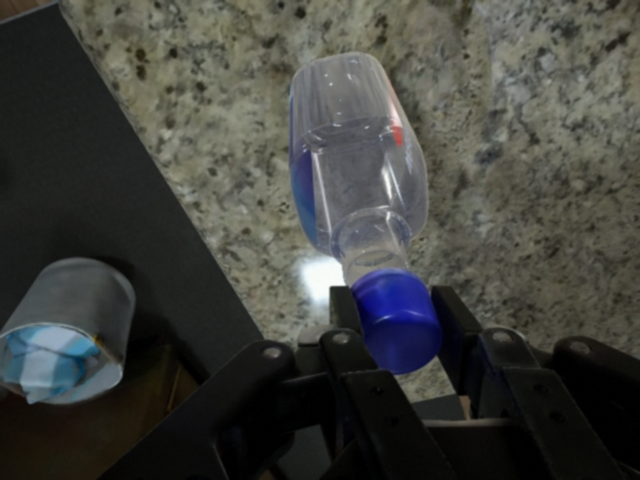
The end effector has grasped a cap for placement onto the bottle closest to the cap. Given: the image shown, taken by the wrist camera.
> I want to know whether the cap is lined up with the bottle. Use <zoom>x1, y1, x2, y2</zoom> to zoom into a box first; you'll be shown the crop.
<zoom>290, 220, 470, 400</zoom>
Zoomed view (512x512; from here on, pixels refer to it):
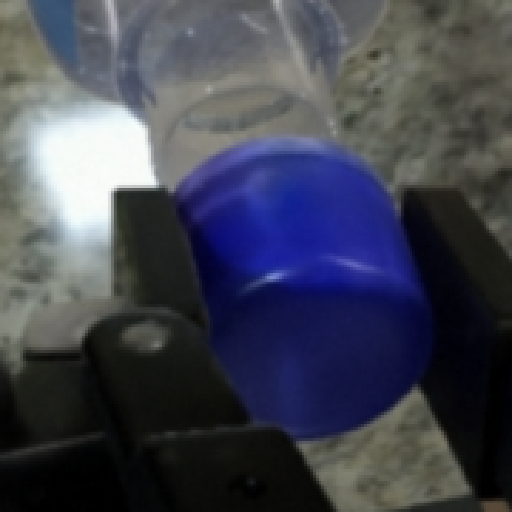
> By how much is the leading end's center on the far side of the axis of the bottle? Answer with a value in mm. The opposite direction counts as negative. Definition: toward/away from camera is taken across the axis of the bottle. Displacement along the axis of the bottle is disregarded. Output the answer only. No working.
6.9
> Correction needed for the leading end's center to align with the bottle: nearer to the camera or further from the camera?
Nearer
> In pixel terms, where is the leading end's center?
[275, 230]
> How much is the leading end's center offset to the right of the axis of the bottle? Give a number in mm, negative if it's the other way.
1.6
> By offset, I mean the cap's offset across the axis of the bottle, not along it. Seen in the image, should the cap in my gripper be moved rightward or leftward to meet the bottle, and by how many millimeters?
Leftward, 1.6 mm
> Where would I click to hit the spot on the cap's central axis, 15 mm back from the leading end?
[296, 312]
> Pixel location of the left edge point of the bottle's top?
[152, 173]
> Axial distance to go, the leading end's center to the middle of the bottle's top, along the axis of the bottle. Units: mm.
7.9 mm
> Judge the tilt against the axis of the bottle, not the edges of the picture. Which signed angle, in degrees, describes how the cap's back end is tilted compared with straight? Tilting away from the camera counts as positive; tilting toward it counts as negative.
-6°
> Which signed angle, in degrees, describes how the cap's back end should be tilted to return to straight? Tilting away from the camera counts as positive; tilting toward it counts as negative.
+6°
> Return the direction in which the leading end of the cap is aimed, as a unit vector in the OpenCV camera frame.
[-0.04, -0.53, 0.84]
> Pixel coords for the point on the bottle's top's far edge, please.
[261, 220]
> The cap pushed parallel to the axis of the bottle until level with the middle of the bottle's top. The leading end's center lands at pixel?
[266, 188]
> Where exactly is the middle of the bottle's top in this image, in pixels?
[246, 153]
